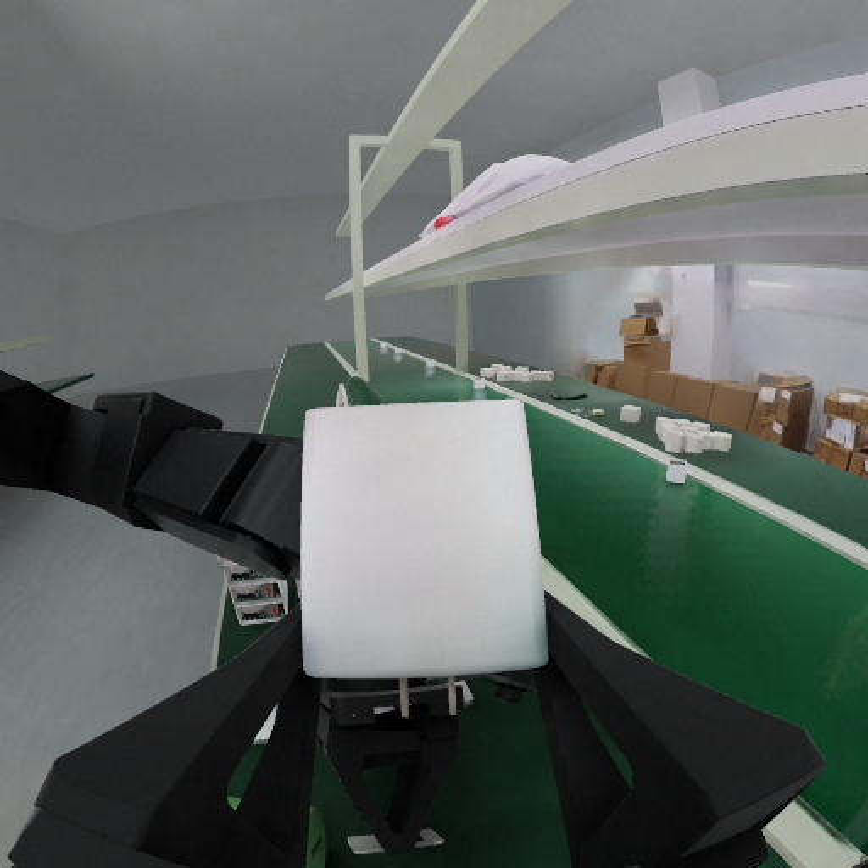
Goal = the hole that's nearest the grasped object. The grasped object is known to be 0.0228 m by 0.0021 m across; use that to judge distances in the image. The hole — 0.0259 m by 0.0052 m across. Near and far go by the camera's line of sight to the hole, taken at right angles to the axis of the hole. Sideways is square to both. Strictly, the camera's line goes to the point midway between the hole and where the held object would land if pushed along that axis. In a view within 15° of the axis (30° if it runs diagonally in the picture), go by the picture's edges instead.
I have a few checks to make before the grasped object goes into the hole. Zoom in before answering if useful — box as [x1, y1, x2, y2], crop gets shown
[270, 698, 440, 868]
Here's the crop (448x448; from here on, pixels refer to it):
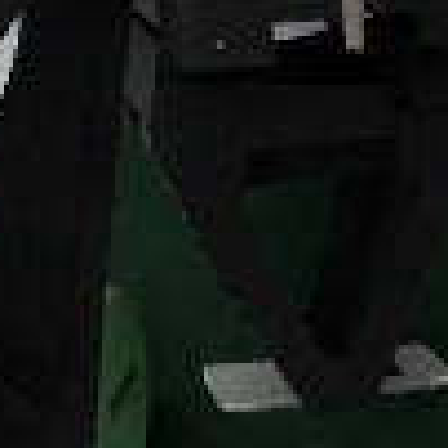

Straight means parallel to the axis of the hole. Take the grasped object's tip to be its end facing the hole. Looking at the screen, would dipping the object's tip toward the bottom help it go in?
No

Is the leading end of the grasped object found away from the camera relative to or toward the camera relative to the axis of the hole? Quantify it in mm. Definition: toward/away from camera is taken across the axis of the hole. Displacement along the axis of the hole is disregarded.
Hard to tell from this view: probably between 9.0 mm toward and 8.0 mm away. I'd look again from closer, or from another side.

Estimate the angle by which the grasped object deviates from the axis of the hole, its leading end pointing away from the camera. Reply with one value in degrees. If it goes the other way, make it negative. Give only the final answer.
-18

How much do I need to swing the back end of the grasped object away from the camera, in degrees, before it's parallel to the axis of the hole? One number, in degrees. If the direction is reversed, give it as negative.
-18
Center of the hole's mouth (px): (123,391)
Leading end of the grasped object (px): (211,388)
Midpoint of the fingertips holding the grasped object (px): (325,390)
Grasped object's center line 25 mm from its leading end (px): (326,378)
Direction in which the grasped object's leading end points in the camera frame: [-0.94, -0.13, -0.33]
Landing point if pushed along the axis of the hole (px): (128,384)
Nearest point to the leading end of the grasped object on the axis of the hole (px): (208,396)
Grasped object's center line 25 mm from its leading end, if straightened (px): (330,389)
